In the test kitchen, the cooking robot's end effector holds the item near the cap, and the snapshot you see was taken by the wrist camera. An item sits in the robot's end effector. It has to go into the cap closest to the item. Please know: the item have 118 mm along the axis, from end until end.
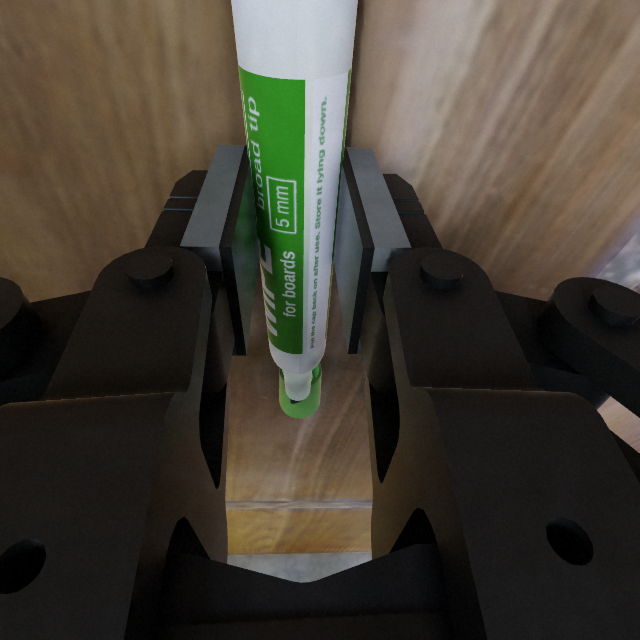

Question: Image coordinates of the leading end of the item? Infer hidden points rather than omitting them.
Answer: (295, 402)

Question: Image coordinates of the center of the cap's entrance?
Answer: (300, 369)

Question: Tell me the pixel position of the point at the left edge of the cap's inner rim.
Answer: (282, 368)

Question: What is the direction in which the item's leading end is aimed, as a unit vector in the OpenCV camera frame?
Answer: [-0.04, 0.69, 0.72]

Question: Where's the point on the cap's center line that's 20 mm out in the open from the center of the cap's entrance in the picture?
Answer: (301, 336)

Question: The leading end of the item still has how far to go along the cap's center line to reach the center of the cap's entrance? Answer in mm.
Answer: 2.0 mm

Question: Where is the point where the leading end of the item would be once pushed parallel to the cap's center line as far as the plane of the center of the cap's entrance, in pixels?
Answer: (295, 405)

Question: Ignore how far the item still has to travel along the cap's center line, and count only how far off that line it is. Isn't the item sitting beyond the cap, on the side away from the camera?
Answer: No

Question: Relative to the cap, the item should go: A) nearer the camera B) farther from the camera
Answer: B

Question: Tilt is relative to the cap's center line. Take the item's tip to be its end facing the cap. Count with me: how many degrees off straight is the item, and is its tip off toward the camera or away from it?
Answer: 4 degrees, toward the camera.

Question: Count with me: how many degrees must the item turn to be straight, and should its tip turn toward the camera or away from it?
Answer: 4 degrees, away from the camera.
